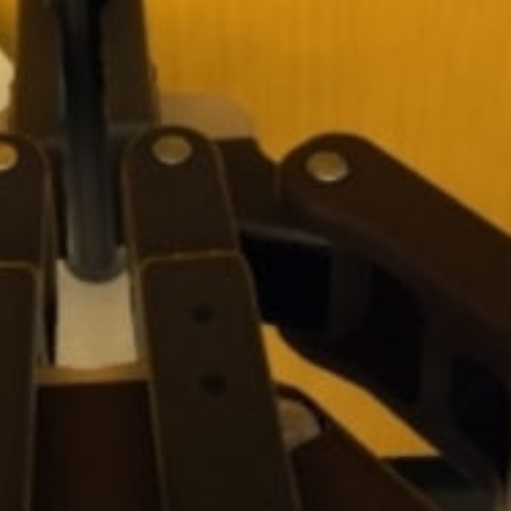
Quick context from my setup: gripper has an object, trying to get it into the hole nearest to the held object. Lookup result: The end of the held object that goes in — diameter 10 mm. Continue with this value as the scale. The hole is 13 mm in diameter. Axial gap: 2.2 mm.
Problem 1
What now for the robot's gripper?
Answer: Swing the object's tail end 4° away from the viewer, pivoting on its leading end. Move the object 2 mm away from the viewer. Then guide it straight in.
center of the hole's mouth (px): (96, 253)
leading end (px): (96, 253)
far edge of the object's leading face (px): (96, 231)
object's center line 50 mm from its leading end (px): (85, 86)
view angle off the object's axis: 31°
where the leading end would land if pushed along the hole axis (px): (97, 260)
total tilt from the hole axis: 4°
